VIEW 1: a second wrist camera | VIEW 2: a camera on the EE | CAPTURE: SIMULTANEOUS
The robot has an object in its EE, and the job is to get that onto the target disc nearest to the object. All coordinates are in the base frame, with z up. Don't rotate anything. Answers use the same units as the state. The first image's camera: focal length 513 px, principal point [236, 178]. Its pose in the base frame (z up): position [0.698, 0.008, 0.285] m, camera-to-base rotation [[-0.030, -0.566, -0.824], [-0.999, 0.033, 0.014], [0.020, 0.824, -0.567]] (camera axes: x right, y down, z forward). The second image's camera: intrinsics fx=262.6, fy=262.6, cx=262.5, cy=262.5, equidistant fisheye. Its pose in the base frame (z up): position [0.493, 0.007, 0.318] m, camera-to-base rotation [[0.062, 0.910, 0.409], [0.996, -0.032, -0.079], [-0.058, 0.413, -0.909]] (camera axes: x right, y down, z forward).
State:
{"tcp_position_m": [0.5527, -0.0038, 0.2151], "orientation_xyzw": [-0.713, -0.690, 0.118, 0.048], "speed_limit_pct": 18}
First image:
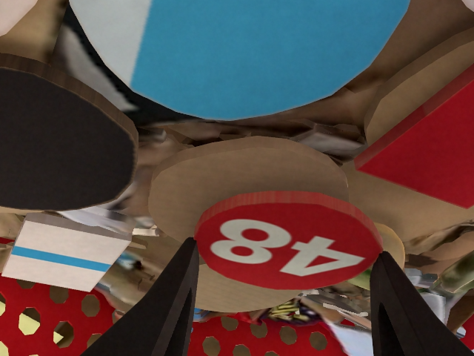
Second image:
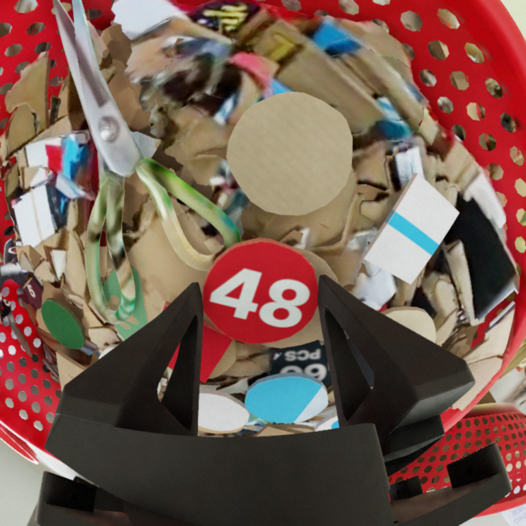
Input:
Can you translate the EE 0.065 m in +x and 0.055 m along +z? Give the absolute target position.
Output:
[0.6177, -0.0038, 0.2701]
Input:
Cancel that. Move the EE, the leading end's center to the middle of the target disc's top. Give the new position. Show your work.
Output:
Now at [0.5527, -0.0038, 0.2151]
Move by [0.0095, 0.0121, -0.0059]
x: 0.5527 + 0.0095 = 0.5622
y: -0.0038 + 0.0121 = 0.0083
z: 0.2151 - 0.0059 = 0.2092
Answer: [0.5622, 0.0083, 0.2092]
